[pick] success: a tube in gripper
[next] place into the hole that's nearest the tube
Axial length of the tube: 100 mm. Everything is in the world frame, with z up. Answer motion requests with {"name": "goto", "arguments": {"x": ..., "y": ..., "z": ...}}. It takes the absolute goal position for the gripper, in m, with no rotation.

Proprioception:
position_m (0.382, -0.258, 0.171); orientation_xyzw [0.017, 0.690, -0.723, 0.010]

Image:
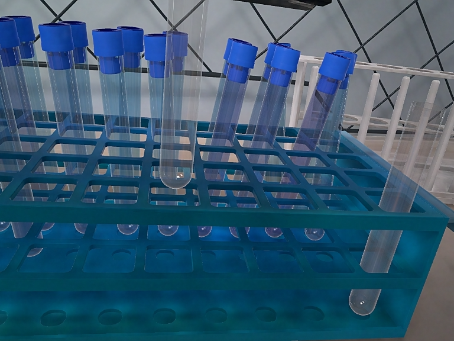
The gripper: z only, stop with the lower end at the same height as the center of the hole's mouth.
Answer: {"name": "goto", "arguments": {"x": 0.382, "y": -0.258, "z": 0.167}}
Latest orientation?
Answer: [0.017, 0.690, -0.723, 0.010]
